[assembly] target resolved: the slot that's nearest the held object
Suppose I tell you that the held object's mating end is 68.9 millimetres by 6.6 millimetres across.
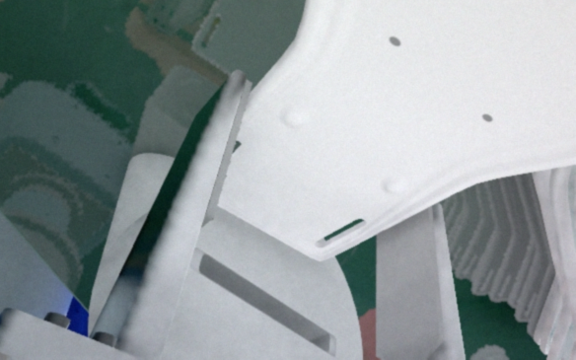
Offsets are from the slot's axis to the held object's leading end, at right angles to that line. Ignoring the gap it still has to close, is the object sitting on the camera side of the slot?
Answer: Yes

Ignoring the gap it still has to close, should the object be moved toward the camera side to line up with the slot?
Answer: No

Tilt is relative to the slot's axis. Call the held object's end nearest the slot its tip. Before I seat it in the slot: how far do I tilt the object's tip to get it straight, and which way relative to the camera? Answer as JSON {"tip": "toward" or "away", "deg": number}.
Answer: {"tip": "toward", "deg": 5}

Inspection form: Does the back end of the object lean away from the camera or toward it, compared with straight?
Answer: The back end leans 5° toward the camera.

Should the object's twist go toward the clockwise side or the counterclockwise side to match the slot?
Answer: clockwise

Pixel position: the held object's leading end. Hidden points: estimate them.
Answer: (254, 219)

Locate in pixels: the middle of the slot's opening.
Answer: (269, 305)

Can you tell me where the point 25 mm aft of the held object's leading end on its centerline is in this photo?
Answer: (296, 188)

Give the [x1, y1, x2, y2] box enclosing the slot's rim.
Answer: [197, 252, 330, 352]

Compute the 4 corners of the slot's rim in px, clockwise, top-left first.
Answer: (203, 252), (330, 334), (329, 352), (197, 271)

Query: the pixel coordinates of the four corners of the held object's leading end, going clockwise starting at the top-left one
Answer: (183, 171), (319, 249), (318, 263), (178, 185)

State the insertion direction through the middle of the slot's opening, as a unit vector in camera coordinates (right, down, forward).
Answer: [-0.67, 0.45, 0.59]

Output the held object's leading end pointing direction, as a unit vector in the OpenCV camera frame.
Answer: [-0.58, 0.50, 0.64]

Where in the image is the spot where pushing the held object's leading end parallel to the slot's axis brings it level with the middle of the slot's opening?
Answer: (228, 234)

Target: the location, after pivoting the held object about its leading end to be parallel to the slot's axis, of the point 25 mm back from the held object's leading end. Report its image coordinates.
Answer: (302, 192)
